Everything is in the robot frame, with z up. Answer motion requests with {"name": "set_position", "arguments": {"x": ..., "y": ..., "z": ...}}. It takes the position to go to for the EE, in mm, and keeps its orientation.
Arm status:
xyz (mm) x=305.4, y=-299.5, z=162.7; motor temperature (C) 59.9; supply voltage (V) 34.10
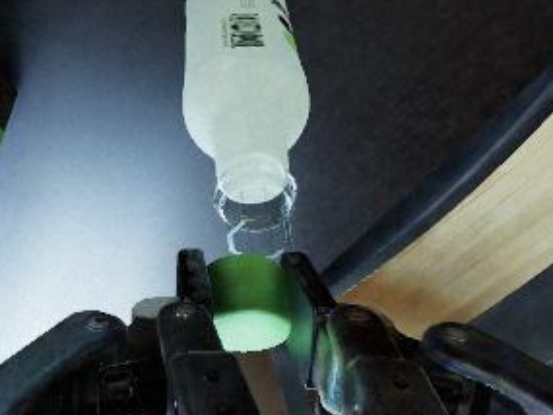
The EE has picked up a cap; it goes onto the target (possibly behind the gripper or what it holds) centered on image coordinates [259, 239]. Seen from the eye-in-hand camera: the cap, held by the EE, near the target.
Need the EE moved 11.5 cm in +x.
{"name": "set_position", "arguments": {"x": 420.4, "y": -299.5, "z": 162.7}}
